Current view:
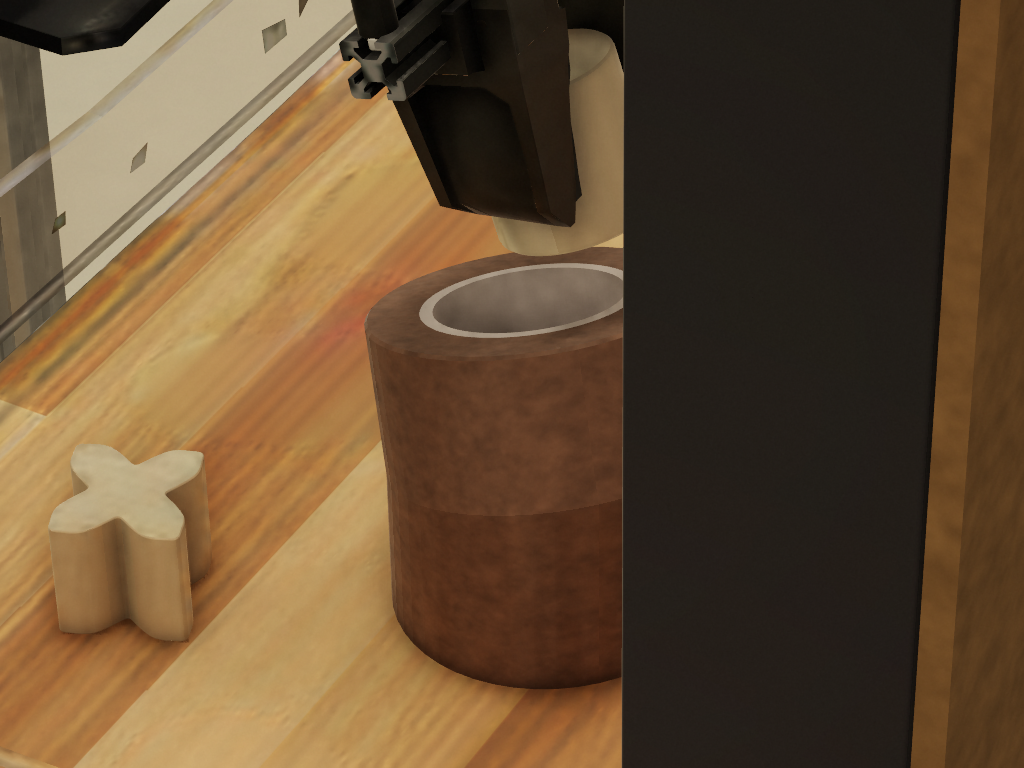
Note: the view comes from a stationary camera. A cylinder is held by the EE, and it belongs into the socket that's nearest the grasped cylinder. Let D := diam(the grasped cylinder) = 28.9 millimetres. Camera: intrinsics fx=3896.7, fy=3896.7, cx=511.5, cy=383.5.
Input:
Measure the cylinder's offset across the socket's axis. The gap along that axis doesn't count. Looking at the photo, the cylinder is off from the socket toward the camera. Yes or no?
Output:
Yes
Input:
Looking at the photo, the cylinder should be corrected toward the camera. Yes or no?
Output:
No
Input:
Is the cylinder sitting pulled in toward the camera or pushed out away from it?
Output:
Pulled in toward the camera, 7.7 mm.
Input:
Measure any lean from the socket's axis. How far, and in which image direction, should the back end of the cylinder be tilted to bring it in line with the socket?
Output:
9.3° to the right
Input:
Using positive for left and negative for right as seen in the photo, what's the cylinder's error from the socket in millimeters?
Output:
-10.6 mm
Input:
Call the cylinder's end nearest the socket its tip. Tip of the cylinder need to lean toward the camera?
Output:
Yes
